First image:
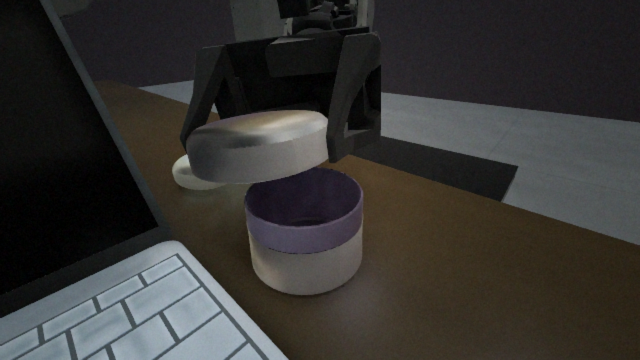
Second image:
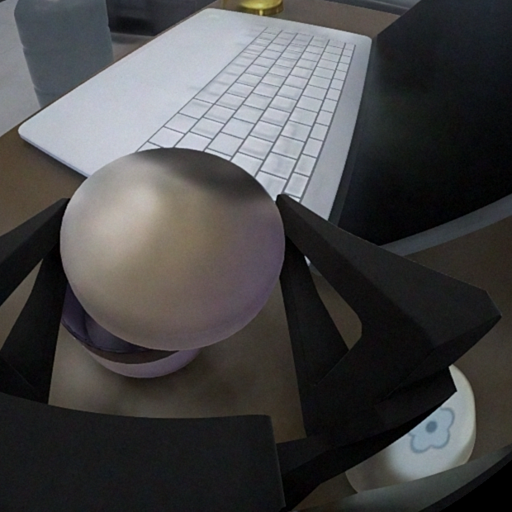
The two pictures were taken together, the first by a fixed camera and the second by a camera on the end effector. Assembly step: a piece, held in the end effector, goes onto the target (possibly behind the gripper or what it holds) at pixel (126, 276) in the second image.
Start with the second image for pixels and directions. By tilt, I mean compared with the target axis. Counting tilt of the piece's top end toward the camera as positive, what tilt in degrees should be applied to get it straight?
-5°
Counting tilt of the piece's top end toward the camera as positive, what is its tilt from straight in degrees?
5°
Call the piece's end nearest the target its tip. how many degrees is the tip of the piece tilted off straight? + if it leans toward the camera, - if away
-5°
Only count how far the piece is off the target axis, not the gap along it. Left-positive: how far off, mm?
-18 mm
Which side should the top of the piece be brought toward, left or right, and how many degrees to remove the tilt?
Left, 4°
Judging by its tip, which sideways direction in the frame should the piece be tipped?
Right
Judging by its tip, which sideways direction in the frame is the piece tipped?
Left
